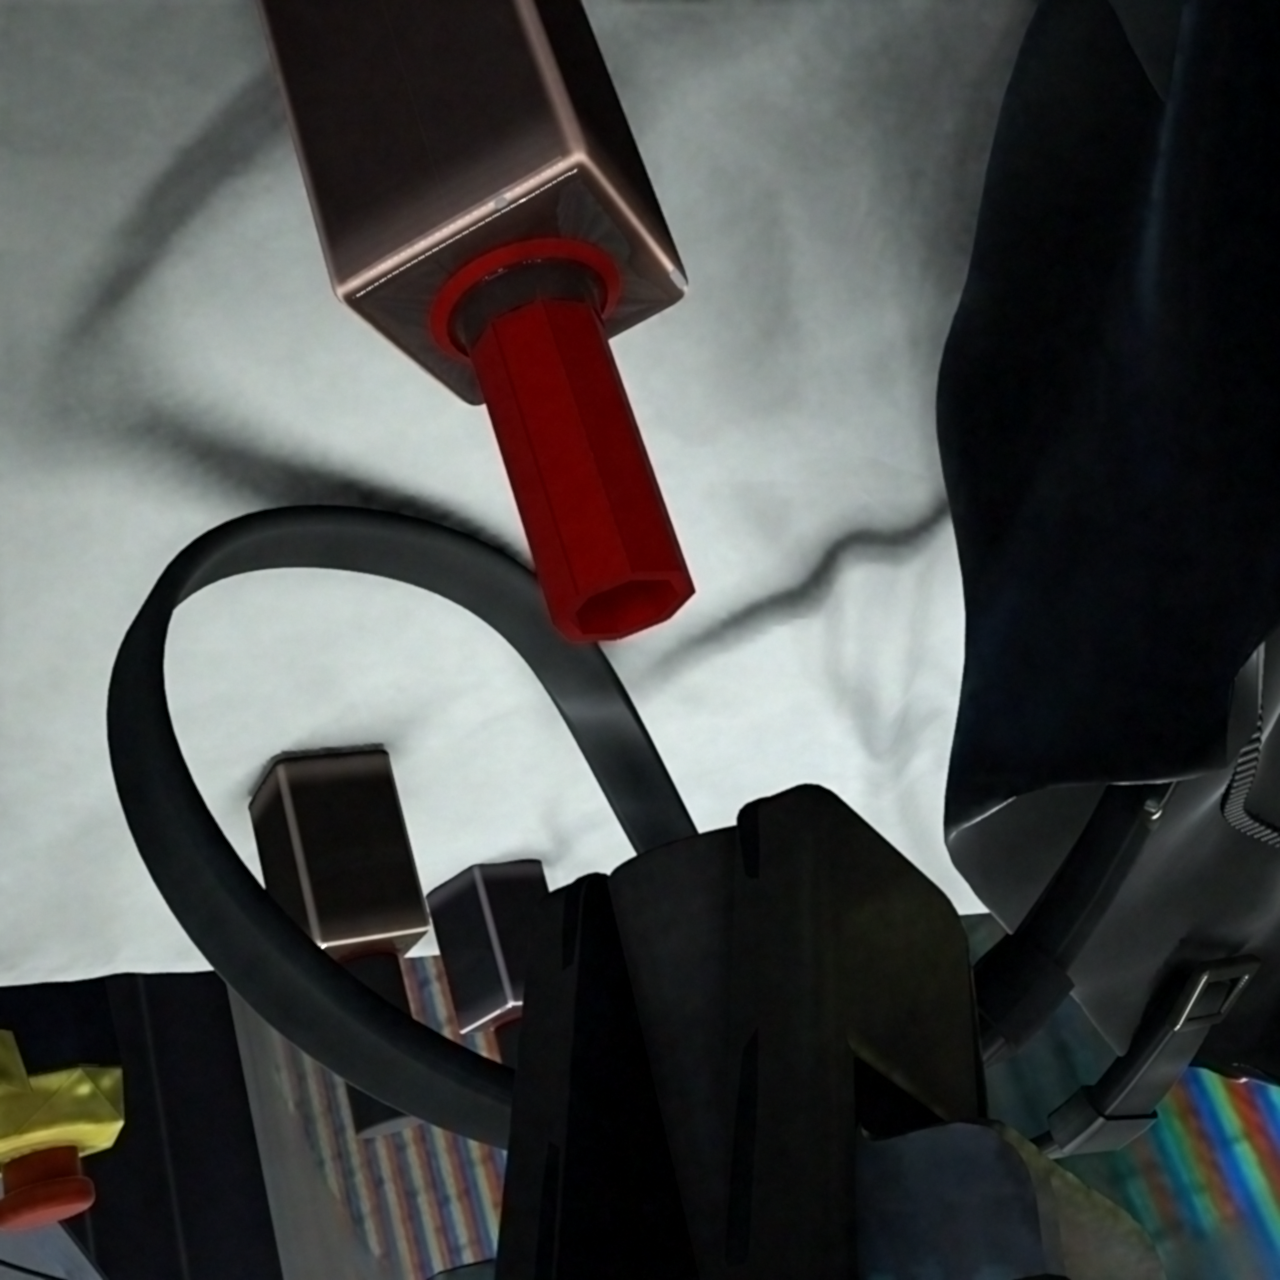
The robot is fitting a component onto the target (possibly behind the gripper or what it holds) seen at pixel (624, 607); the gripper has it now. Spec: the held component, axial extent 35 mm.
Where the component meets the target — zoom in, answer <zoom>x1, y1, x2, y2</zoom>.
<zoom>370, 510, 990, 1130</zoom>
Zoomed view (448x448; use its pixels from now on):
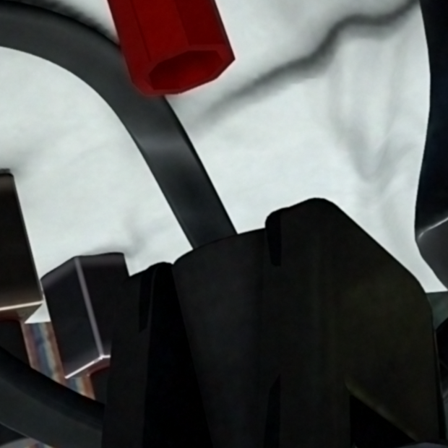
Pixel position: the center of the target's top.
(184, 70)
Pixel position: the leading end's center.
(245, 247)
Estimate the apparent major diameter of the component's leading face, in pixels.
154
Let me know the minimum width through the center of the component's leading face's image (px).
30
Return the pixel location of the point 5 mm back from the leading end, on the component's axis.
(257, 291)
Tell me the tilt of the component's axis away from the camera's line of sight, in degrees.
79
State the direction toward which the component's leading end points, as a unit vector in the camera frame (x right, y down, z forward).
[-0.23, -0.91, 0.33]
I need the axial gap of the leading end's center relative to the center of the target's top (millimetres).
22.7
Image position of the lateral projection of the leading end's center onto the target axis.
(242, 249)
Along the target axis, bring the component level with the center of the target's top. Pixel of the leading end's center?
(186, 67)
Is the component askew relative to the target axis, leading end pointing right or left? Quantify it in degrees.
4° right
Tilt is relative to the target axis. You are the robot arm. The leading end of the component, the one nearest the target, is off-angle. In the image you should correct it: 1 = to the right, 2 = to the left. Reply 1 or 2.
2
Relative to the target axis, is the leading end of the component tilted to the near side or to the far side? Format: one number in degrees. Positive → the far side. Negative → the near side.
-4
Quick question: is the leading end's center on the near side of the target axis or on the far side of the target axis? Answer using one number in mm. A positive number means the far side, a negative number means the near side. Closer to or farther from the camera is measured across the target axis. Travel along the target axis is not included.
-0.6
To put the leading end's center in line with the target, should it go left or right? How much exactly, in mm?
0.4 mm left
